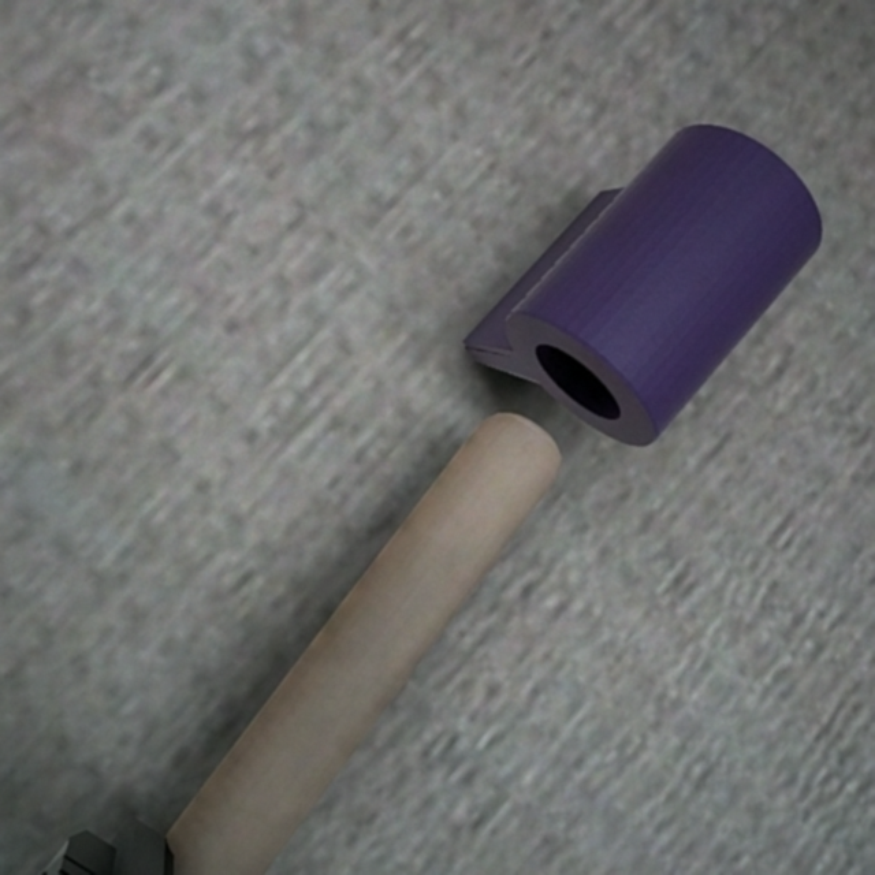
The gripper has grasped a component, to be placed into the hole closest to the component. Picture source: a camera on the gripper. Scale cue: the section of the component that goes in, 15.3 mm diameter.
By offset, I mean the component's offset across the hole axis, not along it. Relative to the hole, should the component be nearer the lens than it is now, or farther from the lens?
Nearer

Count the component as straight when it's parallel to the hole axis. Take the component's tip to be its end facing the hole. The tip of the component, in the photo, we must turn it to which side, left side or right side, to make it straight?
right
